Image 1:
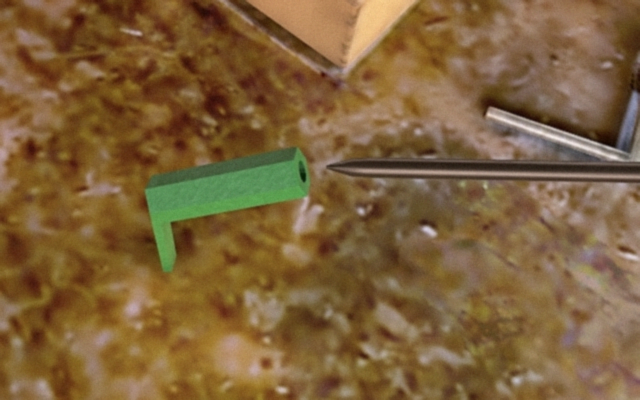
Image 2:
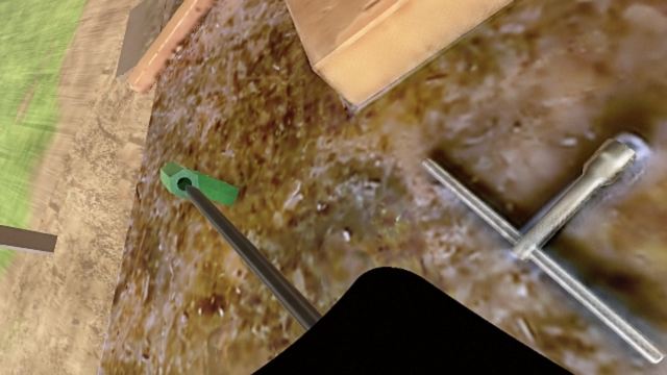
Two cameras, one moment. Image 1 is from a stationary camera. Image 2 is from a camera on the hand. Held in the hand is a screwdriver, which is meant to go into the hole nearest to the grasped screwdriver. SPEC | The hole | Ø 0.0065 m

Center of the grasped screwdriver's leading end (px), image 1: [326, 167]
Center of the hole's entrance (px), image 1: [302, 171]
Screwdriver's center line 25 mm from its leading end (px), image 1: [416, 168]
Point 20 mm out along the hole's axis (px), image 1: [370, 158]
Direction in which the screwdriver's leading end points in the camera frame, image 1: [-0.99, -0.02, 0.12]
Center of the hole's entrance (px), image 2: [184, 184]
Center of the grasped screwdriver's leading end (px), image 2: [186, 186]
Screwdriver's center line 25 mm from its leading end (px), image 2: [205, 206]
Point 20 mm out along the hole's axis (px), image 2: [191, 190]
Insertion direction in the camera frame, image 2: [-0.46, -0.13, 0.88]
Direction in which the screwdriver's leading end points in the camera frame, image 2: [-0.57, -0.32, 0.76]
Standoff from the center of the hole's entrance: 7.1 mm
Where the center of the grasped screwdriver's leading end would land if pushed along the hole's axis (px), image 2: [184, 184]
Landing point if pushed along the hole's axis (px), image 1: [302, 171]

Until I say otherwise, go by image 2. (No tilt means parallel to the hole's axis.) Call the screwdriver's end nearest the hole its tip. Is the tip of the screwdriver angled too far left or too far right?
Too far left

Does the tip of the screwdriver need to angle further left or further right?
Further right

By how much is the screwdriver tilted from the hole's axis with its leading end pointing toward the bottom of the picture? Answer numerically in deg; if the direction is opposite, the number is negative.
-12

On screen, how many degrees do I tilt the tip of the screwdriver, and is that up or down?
12°, down
